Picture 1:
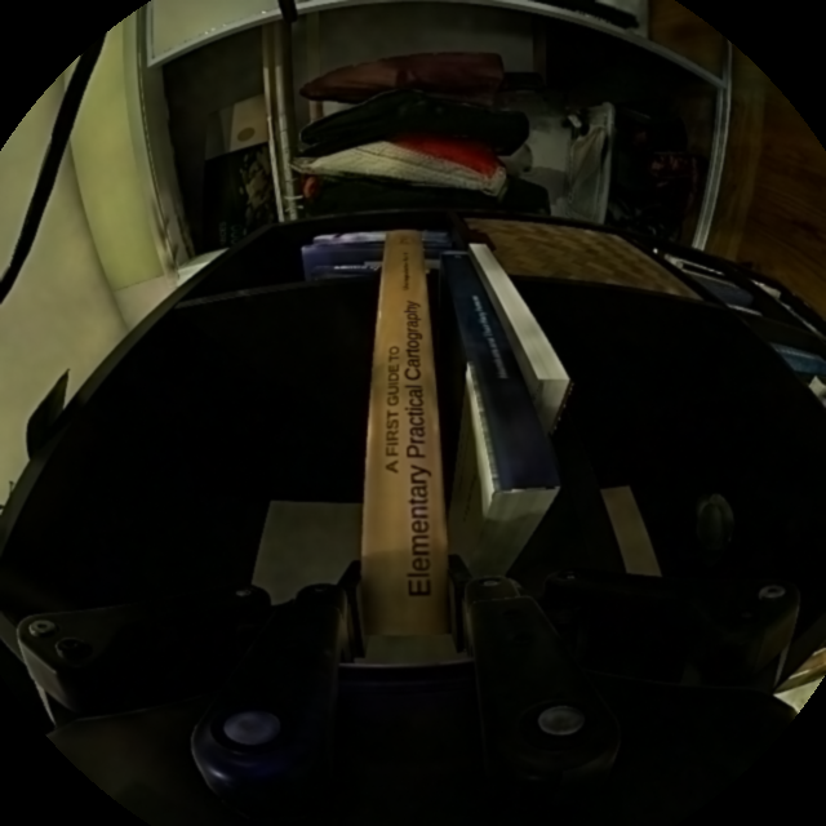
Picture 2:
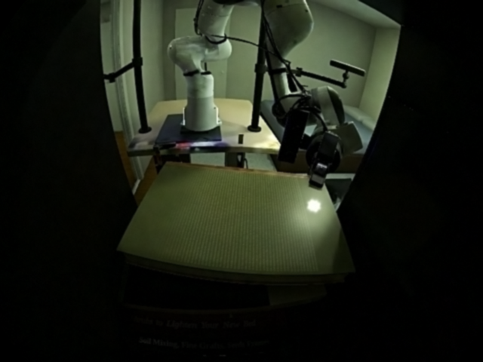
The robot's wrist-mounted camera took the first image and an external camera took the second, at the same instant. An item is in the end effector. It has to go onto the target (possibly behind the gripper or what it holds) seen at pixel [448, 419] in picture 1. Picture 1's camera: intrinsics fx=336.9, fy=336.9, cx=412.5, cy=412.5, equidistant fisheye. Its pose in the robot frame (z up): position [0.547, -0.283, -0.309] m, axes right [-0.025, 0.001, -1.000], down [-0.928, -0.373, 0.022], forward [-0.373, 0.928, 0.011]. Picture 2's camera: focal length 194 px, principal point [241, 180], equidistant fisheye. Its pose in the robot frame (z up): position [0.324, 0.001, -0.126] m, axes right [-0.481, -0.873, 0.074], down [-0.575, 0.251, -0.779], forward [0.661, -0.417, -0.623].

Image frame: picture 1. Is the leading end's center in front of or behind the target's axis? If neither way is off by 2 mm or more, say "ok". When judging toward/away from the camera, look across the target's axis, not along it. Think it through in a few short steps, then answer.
Picture 1: leading end at [428, 431], target at [448, 419]
Picture 2: leading end at [239, 222], target at [219, 240]
Let g be the gap along the axis, d the offset away from picture 1's camera, and s the offset downward in picture 1
s ≈ 7.9 mm
In picture 1 it looks 13.1 mm out along the axis: 1.0 g + 0.09 d = 13.1
In picture 2 it looks 26.1 mm across the axis (right is positive): -0.67 d + 0.74 s = 26.1
Solving: g = 15.8 mm, d = -30.2 mm
Answer: in front
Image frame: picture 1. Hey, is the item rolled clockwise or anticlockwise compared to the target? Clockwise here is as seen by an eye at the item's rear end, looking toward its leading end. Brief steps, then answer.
Across its leading end, its midline runs from [421, 315] to [437, 630]
Matched to the target, that would run from [421, 332] to [439, 627]
So it's rolled about 9° clockwise
Answer: clockwise
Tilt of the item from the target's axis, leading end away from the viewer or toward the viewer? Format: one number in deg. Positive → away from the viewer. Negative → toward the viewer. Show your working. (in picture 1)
If it were straight, the item would be seen about 88° from end-on
It's seen about 87° from end-on
Its rear end leans 88 - 87 = 1° toward the viewer, so its leading end points away from the viewer
Answer: 1
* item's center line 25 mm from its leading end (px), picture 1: [390, 432]
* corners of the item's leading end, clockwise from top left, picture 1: [421, 230], [452, 633], [431, 628], [421, 376]
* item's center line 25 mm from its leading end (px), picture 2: [241, 208]
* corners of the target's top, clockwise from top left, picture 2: [146, 193], [289, 191], [327, 294], [116, 301]
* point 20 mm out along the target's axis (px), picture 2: [219, 231]
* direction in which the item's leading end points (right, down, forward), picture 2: [-0.08, 0.78, 0.62]
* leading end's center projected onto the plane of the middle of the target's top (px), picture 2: [239, 229]
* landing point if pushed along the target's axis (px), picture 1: [453, 430]
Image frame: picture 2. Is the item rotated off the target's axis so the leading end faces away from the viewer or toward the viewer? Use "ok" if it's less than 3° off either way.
ok
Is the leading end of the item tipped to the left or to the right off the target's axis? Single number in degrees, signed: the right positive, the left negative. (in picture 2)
0
